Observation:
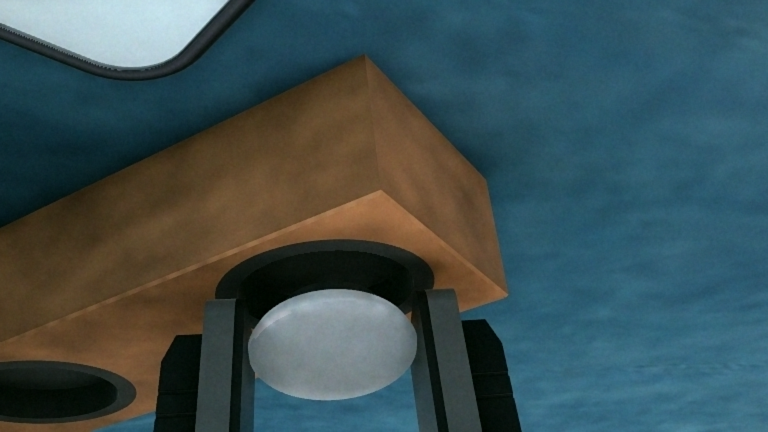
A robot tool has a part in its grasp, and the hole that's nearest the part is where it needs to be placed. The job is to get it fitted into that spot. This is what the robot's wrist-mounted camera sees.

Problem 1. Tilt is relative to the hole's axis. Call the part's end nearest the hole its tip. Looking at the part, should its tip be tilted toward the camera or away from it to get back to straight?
toward
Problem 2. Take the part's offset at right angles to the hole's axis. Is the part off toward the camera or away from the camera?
toward the camera
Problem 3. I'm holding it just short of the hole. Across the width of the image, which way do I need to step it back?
To the left.
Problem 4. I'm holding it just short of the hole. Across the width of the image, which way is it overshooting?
To the right.
